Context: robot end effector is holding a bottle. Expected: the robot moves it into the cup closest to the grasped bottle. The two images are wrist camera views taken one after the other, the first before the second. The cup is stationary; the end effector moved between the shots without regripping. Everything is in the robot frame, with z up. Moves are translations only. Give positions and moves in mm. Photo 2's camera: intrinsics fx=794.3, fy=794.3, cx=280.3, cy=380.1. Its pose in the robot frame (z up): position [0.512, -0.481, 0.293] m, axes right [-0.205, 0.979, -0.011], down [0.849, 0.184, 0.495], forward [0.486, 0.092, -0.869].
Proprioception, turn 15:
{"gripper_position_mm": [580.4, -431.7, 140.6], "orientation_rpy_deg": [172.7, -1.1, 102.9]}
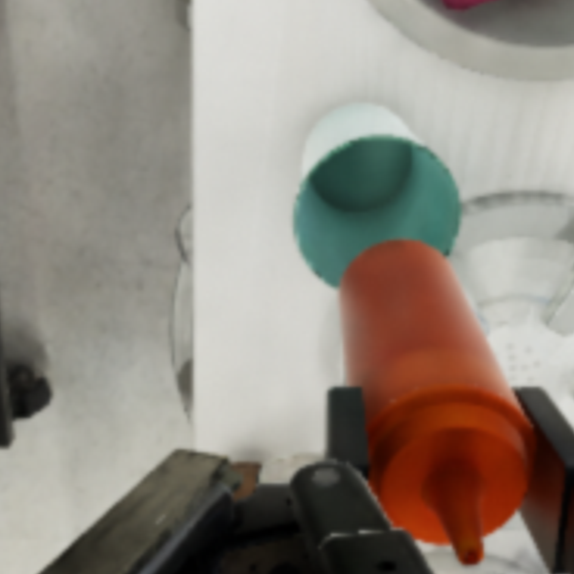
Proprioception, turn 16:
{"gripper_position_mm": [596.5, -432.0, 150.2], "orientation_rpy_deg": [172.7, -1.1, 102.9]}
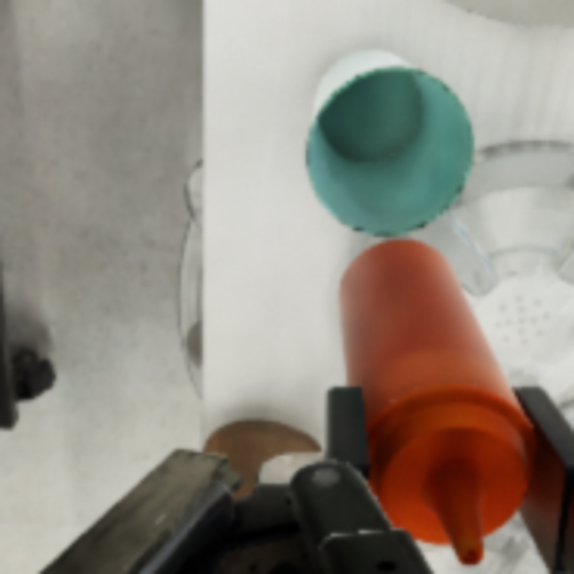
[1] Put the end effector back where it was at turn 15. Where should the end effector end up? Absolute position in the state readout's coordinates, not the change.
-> [580.4, -431.7, 140.6]

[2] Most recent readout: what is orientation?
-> [172.7, -1.1, 102.9]

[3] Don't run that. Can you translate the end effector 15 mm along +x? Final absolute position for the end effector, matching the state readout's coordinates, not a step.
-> [611.5, -432.0, 150.2]
